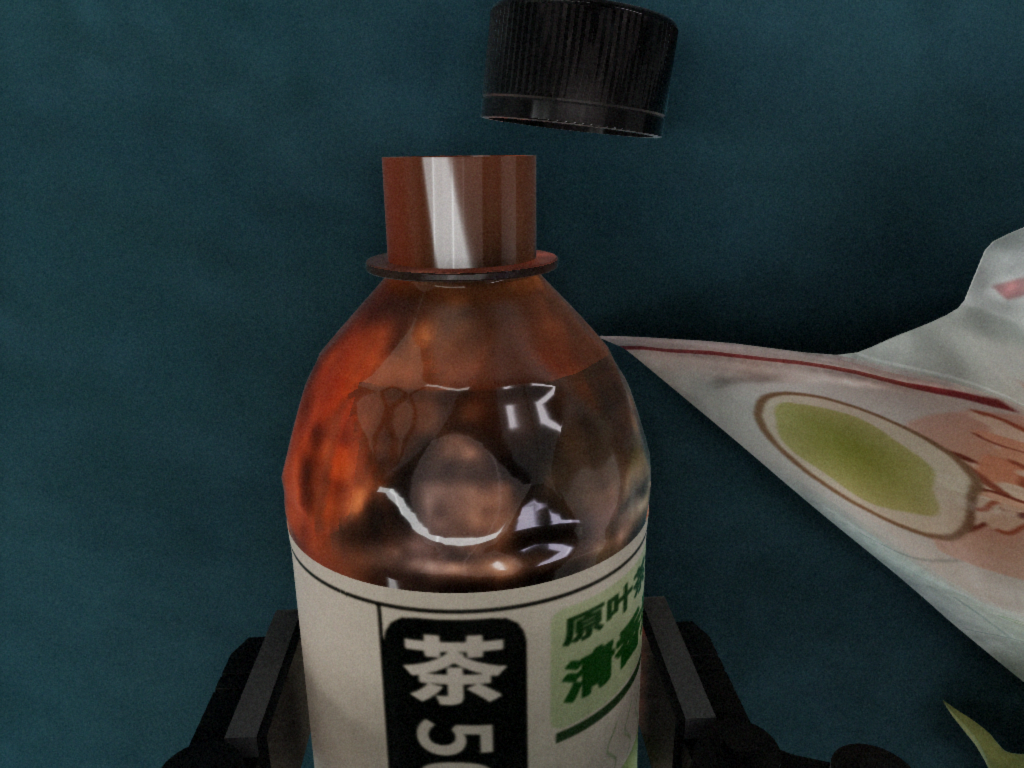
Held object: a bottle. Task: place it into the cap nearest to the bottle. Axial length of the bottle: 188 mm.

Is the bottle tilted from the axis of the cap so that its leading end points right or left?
left
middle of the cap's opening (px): x=570, y=127
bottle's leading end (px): x=459, y=156
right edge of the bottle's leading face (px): x=536, y=155
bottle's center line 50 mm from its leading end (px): x=468, y=442
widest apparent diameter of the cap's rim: 167 px
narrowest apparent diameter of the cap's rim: 6 px
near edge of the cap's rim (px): x=577, y=125
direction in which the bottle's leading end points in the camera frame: [-0.01, -0.95, -0.30]
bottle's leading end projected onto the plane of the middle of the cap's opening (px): x=462, y=114
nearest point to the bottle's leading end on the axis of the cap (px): x=565, y=167
